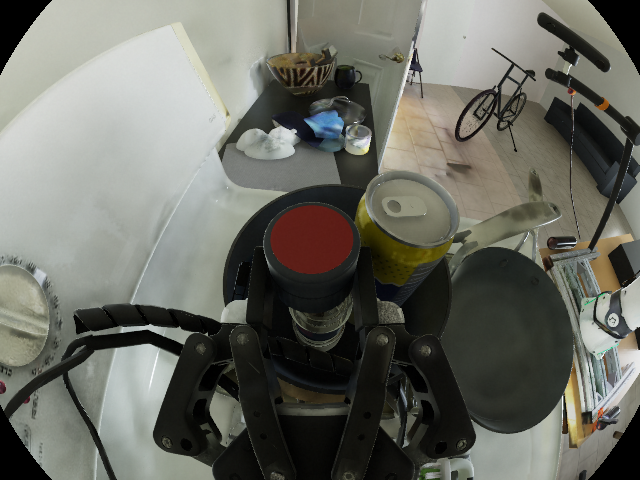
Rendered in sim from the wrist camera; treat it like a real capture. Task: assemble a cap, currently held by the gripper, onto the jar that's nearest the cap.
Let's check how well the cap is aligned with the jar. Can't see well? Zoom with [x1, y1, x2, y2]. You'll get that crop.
[250, 230, 390, 370]
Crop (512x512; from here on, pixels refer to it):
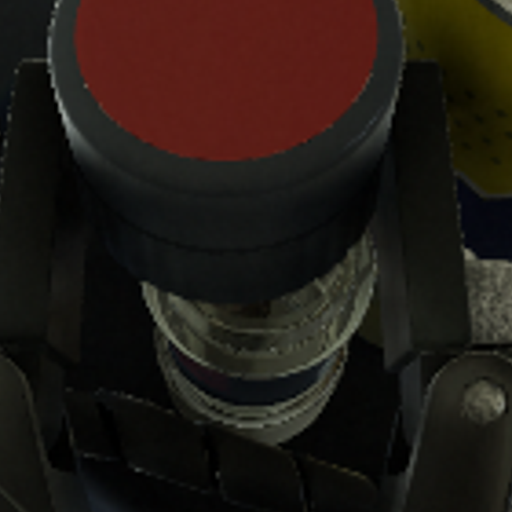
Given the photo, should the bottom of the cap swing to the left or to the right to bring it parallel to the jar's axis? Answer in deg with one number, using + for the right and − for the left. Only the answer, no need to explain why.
0
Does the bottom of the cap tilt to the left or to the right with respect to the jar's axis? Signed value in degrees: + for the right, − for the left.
0
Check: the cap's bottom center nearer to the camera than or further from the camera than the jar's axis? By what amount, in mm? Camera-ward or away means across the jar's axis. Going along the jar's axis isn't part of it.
4 mm further
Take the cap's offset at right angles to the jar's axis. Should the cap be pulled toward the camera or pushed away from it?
pulled
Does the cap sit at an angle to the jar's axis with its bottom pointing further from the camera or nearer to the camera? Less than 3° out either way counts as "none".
none
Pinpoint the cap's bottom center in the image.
x=229, y=159
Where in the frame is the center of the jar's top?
x=260, y=234
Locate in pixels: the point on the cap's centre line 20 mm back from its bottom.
x=227, y=87
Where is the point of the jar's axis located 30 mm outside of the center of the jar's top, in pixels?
x=265, y=150
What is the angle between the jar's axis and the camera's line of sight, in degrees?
21
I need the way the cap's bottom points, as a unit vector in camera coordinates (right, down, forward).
[-0.01, 0.56, 0.83]
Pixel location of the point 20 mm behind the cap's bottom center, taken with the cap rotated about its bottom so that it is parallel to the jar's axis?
x=228, y=88
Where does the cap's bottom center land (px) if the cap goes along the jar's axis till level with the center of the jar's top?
x=230, y=208
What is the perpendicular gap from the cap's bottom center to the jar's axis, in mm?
7
